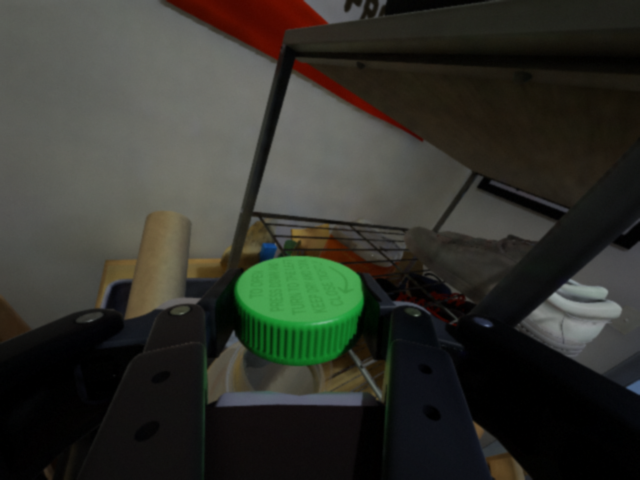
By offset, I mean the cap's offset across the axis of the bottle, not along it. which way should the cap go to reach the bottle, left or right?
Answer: right
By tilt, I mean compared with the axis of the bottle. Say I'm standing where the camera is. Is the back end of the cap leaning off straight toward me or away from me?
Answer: Away
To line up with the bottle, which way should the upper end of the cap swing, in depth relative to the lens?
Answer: Toward the lens
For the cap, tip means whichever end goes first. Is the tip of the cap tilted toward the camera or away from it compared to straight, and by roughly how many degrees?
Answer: Toward the camera, 3°
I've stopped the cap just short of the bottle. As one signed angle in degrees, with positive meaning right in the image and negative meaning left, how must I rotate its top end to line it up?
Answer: 20°
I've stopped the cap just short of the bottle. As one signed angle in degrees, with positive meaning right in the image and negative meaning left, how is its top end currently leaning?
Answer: -20°
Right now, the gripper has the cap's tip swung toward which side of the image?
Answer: Right
